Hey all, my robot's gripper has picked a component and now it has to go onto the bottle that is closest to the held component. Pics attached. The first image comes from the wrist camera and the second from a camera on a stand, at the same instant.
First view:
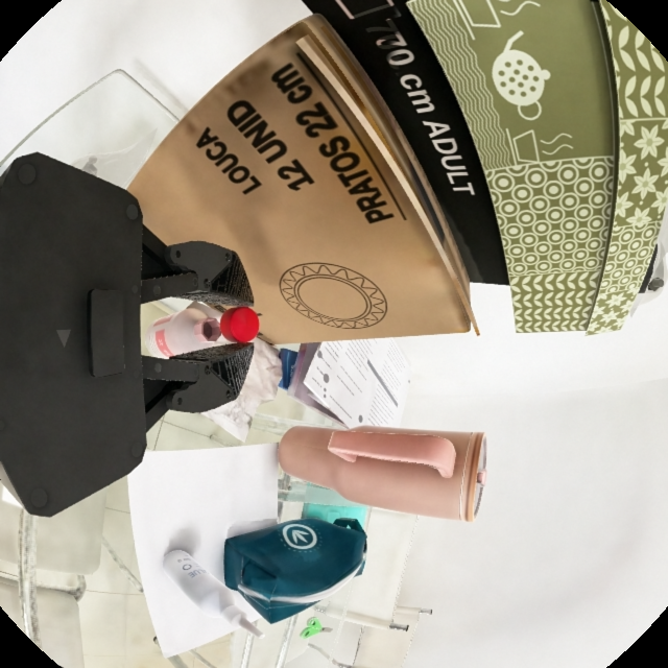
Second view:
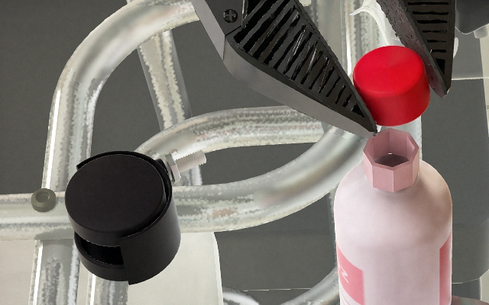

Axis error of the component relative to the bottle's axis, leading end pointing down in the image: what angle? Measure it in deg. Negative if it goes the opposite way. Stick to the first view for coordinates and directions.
-4

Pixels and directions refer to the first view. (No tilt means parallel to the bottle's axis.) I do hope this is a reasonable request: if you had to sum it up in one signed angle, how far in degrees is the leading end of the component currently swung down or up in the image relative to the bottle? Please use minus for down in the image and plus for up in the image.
+4°

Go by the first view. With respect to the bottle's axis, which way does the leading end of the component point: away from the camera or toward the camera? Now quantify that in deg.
Away, 6°

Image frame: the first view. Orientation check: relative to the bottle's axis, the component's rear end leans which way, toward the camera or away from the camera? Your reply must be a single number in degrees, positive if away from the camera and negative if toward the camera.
-6

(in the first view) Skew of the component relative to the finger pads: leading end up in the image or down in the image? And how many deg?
Down, 2°

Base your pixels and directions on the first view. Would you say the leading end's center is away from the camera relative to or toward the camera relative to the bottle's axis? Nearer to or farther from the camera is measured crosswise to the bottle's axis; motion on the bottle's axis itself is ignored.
Away

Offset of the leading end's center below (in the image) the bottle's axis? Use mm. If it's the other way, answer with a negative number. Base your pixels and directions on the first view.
-0.1
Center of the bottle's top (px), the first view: x=211, y=329
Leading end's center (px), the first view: x=234, y=325
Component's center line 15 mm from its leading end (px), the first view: x=245, y=324
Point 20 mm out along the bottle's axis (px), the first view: x=226, y=326
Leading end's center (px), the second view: x=394, y=102
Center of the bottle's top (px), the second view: x=391, y=148
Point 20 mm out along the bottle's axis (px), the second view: x=390, y=109
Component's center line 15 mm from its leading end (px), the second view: x=387, y=69
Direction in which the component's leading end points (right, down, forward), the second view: [0.20, 0.67, 0.72]
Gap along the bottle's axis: 26.0 mm
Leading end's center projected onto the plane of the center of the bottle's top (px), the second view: x=396, y=153
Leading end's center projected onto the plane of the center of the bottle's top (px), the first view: x=214, y=328

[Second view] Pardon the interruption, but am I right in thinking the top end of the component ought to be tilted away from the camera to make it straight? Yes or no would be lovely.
No

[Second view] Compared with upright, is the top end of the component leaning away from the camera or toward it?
away
